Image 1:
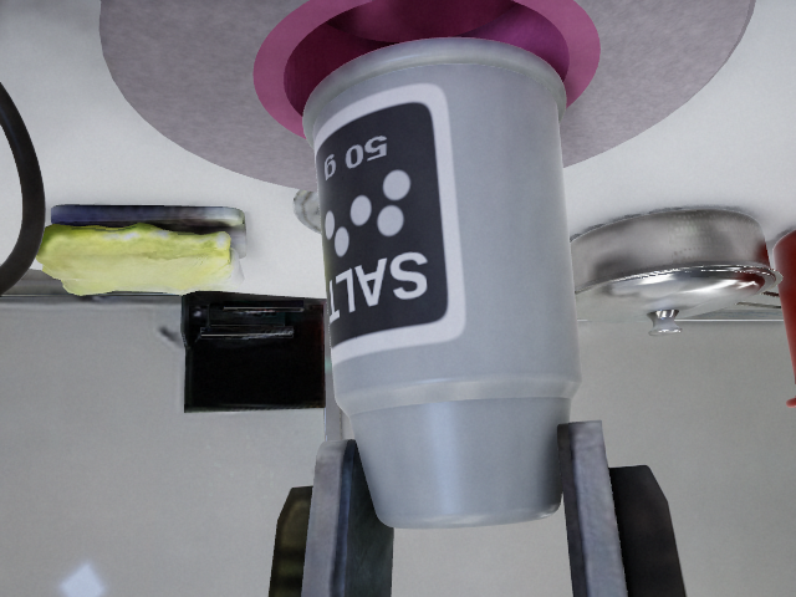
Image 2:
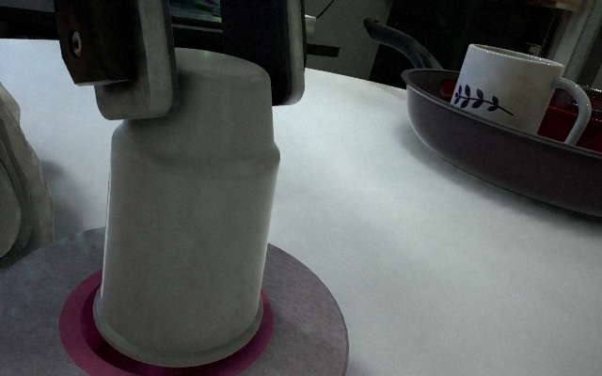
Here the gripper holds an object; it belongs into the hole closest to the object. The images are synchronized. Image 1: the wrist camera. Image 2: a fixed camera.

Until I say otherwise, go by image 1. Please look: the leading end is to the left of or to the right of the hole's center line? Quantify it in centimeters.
Right, 0.09 cm
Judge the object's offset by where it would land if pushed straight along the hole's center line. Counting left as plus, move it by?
0.9 mm
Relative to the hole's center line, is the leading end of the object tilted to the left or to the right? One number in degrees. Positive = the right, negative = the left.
-0.5
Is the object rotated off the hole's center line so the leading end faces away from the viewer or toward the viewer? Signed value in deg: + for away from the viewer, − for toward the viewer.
-0.1
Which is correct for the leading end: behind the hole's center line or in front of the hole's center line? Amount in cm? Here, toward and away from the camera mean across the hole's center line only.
Behind, 0.34 cm
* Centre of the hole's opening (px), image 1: (425, 84)
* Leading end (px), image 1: (432, 109)
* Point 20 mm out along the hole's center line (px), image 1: (433, 190)
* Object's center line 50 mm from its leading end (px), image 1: (456, 387)
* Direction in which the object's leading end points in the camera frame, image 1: [-0.07, -0.97, 0.24]
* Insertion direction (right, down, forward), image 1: [-0.06, -0.97, 0.24]
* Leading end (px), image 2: (181, 308)
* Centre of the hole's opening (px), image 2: (173, 309)
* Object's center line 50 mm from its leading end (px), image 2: (199, 145)
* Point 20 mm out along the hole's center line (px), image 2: (178, 252)
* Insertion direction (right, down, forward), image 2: [-0.18, 0.89, 0.41]
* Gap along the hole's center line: 0.30 cm
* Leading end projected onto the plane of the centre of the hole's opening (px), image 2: (180, 316)
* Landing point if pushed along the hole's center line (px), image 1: (431, 94)
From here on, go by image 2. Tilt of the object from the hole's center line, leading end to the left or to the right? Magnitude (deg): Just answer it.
Left, 0.5°
